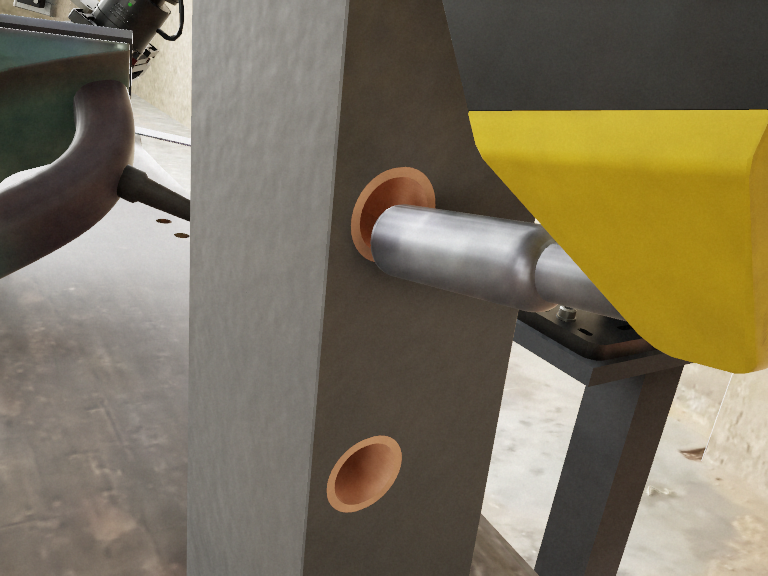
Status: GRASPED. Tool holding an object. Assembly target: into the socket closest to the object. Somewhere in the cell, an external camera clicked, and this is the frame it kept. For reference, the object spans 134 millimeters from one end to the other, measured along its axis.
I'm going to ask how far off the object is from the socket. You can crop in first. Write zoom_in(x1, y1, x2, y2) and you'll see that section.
zoom_in(310, 140, 590, 420)
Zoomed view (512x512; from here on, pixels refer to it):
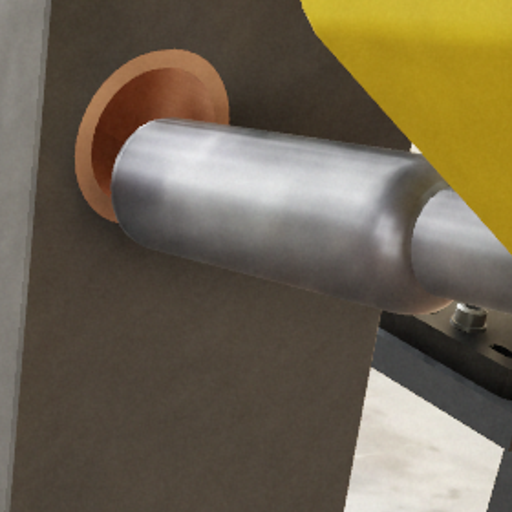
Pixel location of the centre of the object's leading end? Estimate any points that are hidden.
(159, 182)
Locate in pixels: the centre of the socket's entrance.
(154, 138)
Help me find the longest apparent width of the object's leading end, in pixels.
133 px
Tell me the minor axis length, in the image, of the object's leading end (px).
102 px
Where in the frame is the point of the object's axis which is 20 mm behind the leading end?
(292, 208)
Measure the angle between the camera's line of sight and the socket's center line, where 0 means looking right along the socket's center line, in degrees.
41.6°
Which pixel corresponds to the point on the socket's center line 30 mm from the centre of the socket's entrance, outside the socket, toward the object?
(349, 244)
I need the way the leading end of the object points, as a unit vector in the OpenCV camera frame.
[-0.61, -0.17, 0.77]
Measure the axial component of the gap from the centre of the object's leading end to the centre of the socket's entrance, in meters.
0.0022 m
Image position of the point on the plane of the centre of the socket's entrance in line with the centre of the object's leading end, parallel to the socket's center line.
(147, 175)
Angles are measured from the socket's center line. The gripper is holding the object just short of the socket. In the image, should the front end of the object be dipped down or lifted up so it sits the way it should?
up
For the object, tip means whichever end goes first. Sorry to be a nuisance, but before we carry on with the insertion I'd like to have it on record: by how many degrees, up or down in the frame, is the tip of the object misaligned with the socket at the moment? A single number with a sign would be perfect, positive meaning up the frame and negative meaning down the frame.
-11.9°
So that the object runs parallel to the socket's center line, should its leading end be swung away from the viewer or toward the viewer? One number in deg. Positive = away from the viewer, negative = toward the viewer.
-4.5
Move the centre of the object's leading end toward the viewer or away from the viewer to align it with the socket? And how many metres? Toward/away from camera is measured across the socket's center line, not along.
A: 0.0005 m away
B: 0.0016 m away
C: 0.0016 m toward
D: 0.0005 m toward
C
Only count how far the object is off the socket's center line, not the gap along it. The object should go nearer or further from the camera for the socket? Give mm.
Nearer, 1.6 mm.
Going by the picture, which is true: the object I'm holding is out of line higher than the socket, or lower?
lower
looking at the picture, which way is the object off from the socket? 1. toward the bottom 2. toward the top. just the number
1
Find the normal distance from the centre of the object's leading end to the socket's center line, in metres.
0.0041 m
